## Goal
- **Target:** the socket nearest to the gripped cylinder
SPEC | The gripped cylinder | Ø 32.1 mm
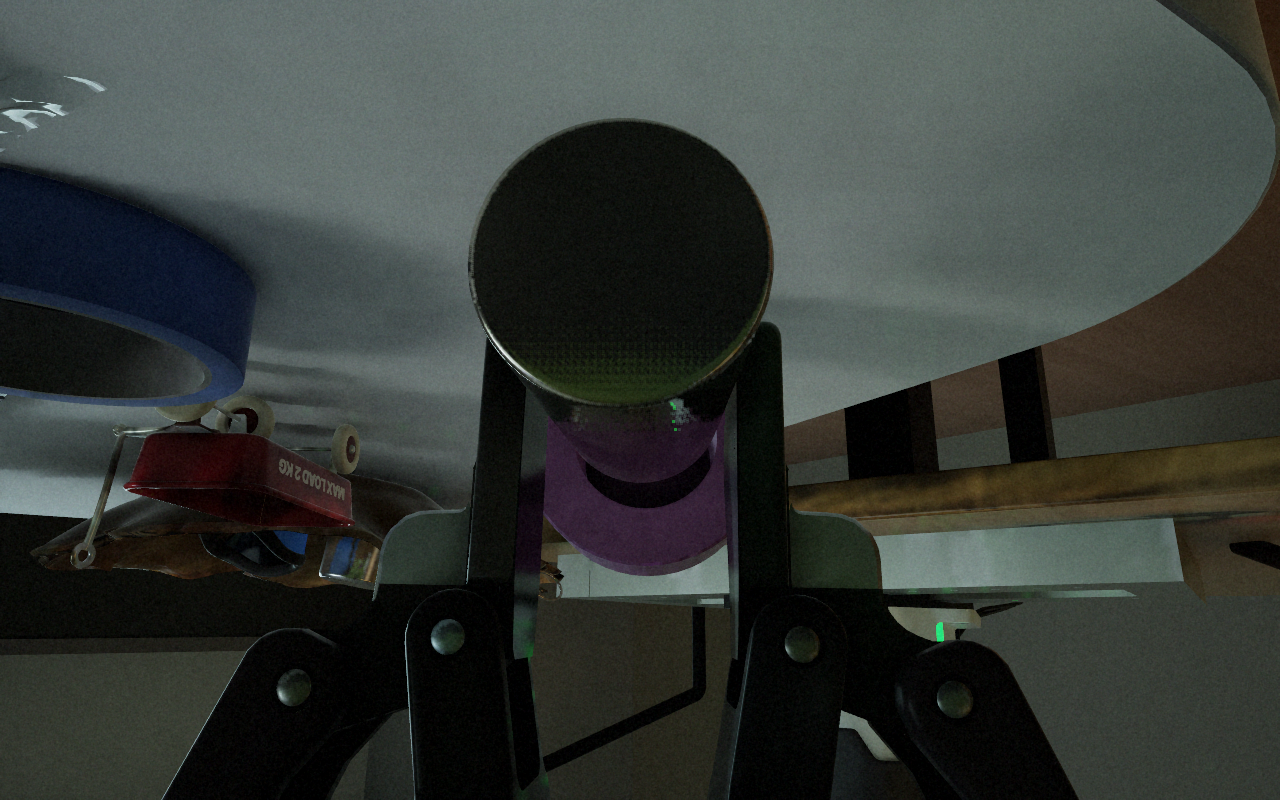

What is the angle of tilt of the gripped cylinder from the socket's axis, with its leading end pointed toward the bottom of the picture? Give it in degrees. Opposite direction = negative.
-5
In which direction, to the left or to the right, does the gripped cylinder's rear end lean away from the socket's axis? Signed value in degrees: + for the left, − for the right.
0
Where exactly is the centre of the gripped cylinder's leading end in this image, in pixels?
(641, 404)
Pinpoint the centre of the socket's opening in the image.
(645, 437)
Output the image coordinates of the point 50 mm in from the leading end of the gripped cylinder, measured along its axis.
(631, 337)
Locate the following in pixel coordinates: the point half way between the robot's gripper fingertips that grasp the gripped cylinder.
(634, 341)
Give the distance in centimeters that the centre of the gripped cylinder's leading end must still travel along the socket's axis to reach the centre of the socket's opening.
Hard to tell when looking along the axis: about 2.30 to 4.30 cm. A side view would settle it.
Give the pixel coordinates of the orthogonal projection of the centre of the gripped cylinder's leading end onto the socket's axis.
(642, 401)
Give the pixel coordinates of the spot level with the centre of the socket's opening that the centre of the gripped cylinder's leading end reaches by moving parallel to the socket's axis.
(644, 439)
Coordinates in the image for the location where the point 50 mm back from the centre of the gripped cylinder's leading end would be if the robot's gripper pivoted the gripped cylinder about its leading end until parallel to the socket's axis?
(632, 307)
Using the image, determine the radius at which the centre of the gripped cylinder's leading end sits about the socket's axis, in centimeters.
0.06 cm
